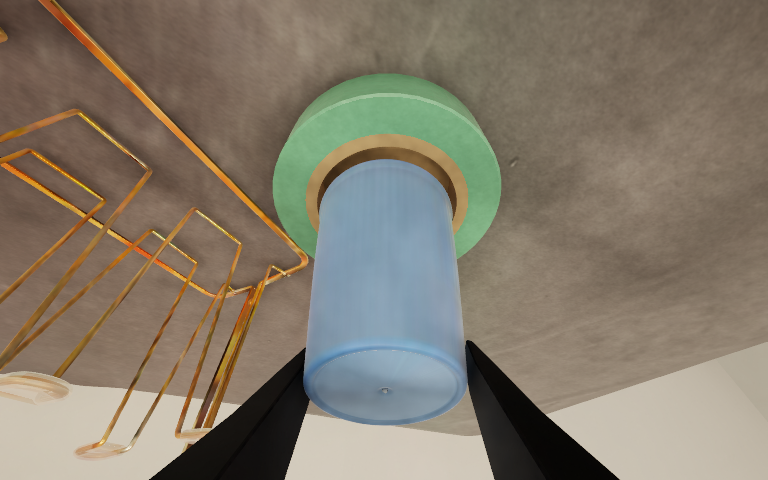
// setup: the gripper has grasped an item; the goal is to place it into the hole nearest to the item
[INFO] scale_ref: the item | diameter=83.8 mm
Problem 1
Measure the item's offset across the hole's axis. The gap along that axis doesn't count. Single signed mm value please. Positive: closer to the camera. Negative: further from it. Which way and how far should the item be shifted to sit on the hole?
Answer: 4.0

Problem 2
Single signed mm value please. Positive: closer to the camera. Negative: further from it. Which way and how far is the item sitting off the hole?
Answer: -4.0

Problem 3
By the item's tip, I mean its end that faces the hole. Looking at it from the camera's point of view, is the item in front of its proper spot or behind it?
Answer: behind

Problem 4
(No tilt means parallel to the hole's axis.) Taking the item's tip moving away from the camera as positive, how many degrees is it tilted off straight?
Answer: 8°
